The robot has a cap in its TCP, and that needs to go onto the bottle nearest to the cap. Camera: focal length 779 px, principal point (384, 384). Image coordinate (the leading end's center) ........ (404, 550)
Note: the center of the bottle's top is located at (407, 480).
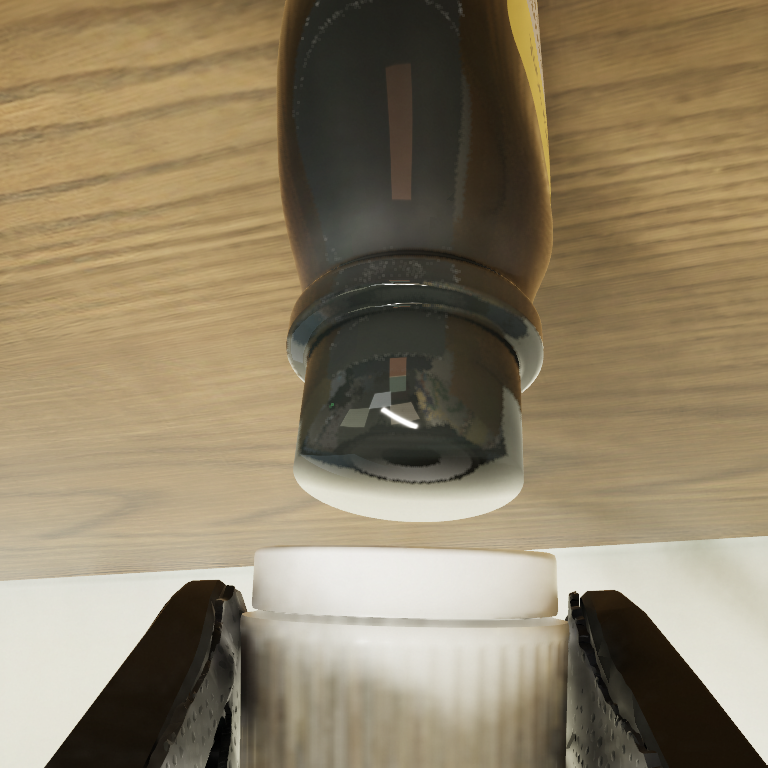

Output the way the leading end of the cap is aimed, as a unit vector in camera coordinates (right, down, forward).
[0.02, -0.97, 0.24]

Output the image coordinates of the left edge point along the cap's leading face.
(257, 547)

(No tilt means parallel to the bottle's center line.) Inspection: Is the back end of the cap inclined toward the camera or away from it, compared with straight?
The back end is inclined 17° away from the camera.

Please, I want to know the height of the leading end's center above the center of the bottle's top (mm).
8.2 mm

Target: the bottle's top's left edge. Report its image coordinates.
(292, 474)

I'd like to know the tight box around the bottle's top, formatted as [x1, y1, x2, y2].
[292, 427, 524, 522]

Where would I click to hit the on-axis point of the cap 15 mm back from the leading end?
(402, 715)

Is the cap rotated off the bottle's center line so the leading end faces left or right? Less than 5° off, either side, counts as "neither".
neither

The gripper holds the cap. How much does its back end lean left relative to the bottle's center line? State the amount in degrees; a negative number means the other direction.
-2

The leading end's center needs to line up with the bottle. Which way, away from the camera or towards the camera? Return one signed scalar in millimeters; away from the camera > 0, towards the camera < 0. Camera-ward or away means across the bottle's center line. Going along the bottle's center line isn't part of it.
1.8

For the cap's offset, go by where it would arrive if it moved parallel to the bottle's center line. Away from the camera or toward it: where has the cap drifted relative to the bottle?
Toward it

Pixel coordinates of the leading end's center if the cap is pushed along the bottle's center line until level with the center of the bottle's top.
(408, 473)

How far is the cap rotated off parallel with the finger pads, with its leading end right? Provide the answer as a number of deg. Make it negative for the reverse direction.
1
